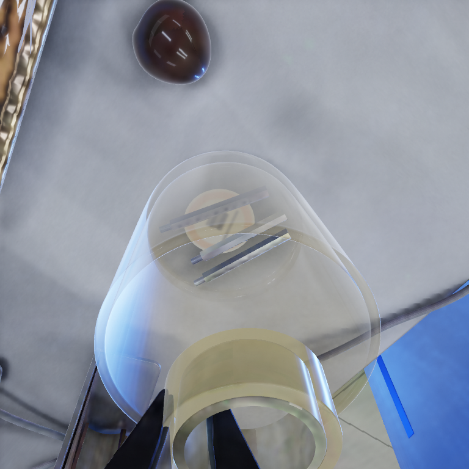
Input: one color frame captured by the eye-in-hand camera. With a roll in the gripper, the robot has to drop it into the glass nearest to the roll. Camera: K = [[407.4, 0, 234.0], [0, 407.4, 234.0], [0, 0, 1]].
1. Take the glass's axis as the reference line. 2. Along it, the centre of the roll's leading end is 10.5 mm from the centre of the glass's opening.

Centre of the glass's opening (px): [240, 353]
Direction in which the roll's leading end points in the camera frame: [-0.03, -0.44, 0.90]
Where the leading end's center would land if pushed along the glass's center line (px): [242, 362]

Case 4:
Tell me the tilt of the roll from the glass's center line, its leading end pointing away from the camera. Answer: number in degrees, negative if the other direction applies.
-1

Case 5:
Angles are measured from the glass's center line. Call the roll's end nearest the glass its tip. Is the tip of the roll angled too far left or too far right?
Too far right

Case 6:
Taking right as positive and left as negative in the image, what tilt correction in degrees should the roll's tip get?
-2°

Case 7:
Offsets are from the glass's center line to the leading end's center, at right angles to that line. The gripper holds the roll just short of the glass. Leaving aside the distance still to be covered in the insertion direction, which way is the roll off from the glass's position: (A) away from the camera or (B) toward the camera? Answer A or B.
A

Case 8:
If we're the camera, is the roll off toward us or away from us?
away from us
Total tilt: 2 degrees
